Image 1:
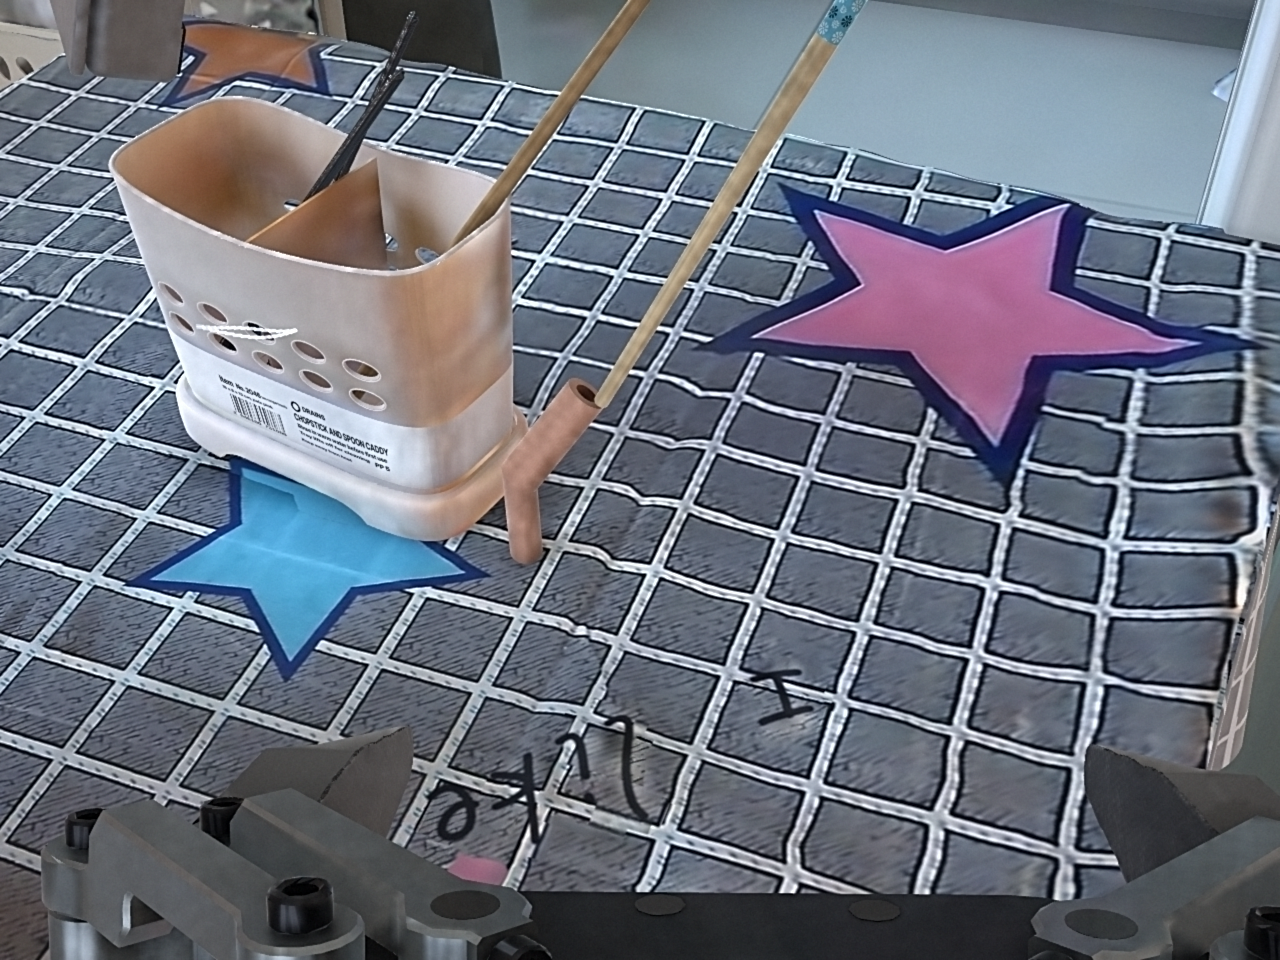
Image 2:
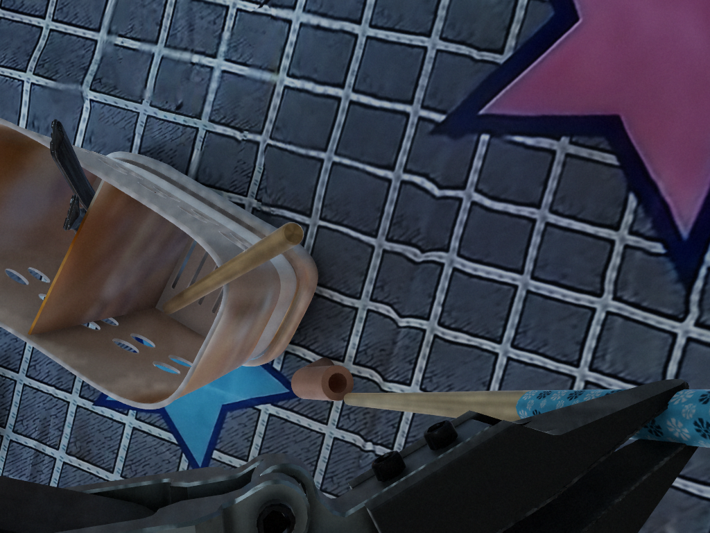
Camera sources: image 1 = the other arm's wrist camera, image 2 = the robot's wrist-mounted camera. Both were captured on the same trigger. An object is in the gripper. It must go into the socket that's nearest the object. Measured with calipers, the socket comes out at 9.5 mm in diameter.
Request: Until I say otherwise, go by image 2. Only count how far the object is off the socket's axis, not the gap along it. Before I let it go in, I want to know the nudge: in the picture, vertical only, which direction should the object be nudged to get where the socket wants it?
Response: Up

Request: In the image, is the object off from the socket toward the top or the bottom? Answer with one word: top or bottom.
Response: bottom

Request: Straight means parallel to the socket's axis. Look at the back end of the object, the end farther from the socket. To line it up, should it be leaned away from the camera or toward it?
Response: Away

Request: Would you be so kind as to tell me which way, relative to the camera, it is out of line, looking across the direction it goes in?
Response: Away from the camera

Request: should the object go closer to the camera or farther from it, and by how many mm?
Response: closer to the camera, 4.9 mm
